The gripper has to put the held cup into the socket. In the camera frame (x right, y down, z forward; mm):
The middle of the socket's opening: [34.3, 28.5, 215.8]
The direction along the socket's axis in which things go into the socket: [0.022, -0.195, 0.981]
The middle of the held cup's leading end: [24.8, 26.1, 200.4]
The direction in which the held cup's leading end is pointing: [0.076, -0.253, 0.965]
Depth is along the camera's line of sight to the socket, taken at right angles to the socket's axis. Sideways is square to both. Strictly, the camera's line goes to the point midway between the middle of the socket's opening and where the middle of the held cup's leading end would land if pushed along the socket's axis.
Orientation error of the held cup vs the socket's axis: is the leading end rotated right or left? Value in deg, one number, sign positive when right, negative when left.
4
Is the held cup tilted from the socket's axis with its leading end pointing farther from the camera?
No
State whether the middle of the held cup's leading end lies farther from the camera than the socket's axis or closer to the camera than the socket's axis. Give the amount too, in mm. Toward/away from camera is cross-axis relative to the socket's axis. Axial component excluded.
8.2 mm closer
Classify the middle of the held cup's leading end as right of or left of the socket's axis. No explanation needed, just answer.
Left
